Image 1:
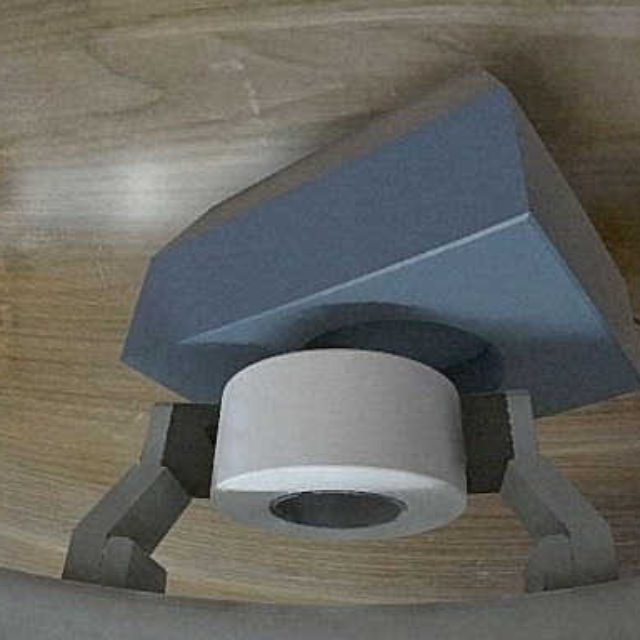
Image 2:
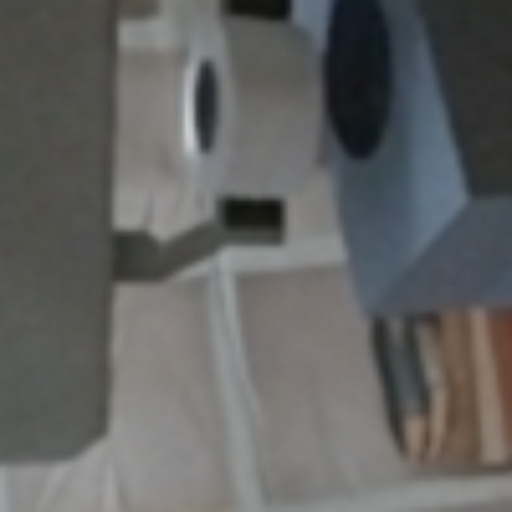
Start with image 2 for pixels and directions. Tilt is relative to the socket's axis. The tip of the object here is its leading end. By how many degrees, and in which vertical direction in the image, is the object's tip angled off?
3° down
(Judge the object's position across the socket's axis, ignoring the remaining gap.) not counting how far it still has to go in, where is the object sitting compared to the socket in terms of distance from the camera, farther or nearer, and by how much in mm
farther, 12.6 mm
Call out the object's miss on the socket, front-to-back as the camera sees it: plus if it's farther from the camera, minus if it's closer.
+12.6 mm
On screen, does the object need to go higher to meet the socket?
Yes
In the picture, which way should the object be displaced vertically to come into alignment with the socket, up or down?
Up
